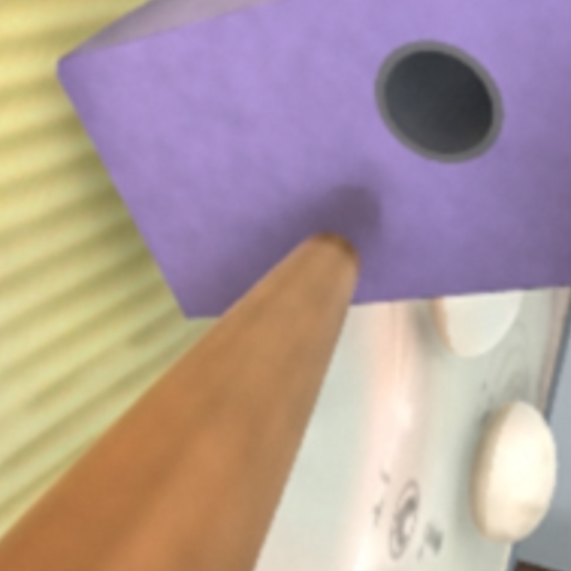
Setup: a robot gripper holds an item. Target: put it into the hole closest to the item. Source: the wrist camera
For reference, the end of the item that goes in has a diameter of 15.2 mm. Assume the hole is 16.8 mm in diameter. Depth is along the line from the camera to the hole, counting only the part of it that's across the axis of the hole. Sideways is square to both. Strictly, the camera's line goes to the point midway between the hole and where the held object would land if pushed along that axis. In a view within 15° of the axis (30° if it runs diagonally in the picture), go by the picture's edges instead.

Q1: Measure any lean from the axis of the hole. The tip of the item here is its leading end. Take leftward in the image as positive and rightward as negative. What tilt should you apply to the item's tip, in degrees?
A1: -3°
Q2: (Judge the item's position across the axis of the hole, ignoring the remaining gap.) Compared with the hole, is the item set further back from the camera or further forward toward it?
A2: Further back
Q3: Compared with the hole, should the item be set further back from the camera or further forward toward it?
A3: Further forward
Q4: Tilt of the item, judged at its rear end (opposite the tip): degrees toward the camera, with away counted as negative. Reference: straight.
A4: 7°
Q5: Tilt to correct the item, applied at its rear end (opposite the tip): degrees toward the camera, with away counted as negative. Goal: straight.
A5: -7°
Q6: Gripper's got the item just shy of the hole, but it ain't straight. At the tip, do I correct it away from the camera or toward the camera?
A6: Toward
